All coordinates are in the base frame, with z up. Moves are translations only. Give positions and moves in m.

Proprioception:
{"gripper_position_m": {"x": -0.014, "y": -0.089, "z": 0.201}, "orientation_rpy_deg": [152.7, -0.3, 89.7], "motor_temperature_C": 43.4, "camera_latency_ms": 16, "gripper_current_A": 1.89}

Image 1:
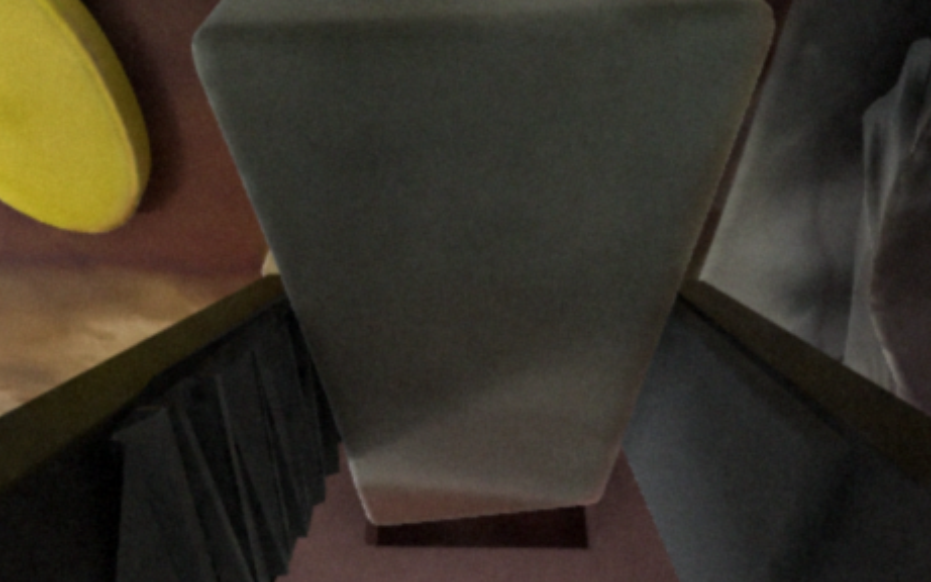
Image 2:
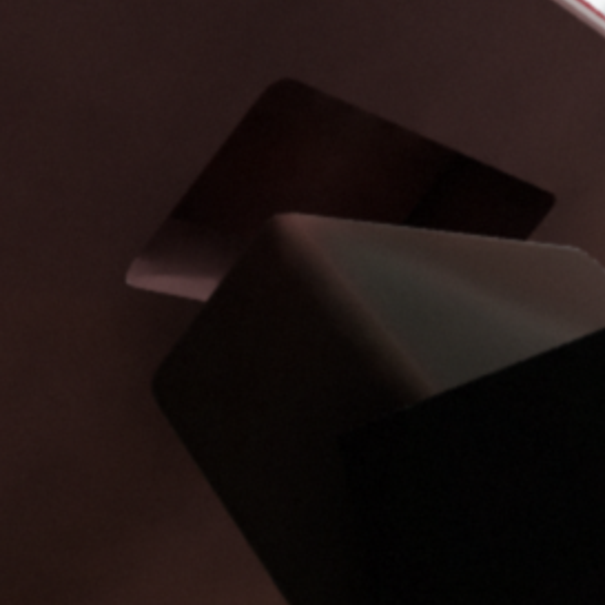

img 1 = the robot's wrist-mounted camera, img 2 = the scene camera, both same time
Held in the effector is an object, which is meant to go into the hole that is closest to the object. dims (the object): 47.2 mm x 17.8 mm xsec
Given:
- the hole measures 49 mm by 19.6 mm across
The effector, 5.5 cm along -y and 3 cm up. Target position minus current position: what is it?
{"x": 0.000, "y": -0.055, "z": 0.030}
